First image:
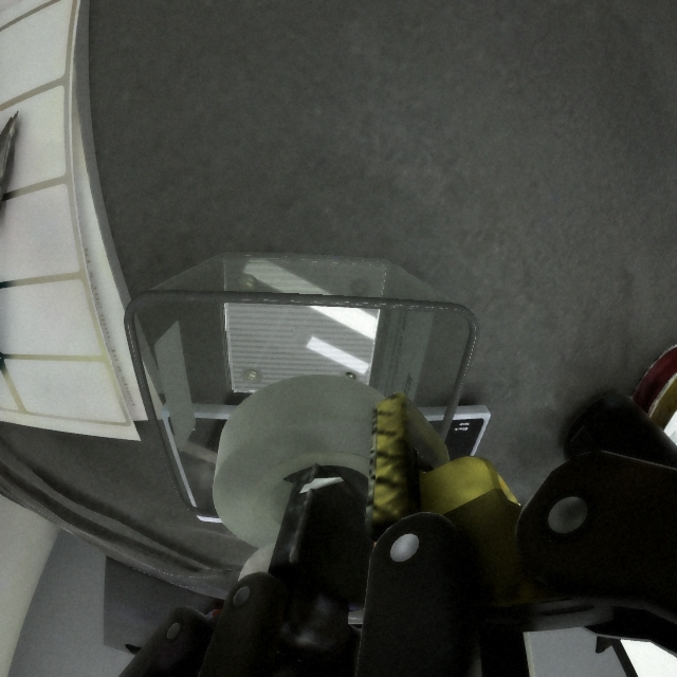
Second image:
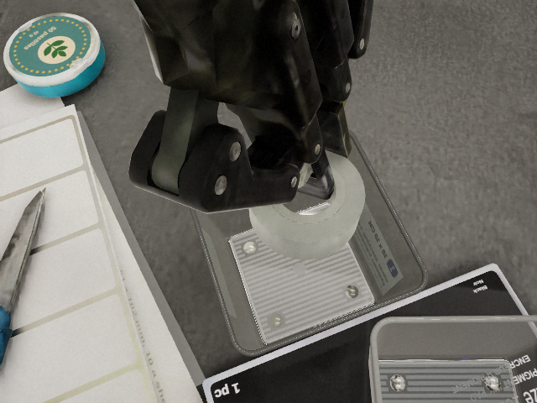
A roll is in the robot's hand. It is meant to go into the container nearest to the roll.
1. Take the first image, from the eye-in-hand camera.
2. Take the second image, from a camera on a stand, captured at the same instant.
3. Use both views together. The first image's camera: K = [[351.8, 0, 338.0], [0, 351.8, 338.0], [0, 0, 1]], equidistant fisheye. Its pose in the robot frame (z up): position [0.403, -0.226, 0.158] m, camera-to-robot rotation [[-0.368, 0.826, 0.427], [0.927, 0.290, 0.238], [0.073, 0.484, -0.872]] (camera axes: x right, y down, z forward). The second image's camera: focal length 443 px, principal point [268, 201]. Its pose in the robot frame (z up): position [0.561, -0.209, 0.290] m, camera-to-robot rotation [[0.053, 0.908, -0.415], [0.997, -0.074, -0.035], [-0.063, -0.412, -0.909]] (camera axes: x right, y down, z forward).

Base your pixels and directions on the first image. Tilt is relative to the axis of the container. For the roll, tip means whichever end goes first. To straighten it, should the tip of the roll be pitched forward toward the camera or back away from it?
The tip should be pitched forward toward the camera.

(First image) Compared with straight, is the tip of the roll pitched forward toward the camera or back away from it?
The tip is pitched back away from the camera.

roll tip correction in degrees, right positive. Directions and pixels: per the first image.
5

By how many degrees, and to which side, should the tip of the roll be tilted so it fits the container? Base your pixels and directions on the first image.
5° to the right

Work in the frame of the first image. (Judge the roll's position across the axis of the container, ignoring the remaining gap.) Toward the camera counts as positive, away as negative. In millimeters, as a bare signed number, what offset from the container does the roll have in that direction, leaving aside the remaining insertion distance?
5

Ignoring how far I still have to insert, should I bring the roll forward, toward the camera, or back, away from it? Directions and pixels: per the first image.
I should bring it back.
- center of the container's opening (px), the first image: [298, 444]
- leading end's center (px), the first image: [313, 454]
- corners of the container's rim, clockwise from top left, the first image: [124, 300], [480, 315], [409, 517], [185, 513]
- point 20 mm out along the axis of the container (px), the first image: [297, 494]
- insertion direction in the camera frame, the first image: [-0.07, -0.48, 0.87]
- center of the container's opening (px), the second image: [299, 229]
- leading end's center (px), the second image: [303, 209]
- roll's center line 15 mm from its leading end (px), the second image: [305, 193]
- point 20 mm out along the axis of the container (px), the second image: [299, 214]
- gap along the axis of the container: 9 mm
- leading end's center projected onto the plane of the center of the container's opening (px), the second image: [303, 216]
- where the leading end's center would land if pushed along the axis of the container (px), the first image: [312, 432]

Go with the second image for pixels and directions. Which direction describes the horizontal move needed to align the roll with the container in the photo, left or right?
Left
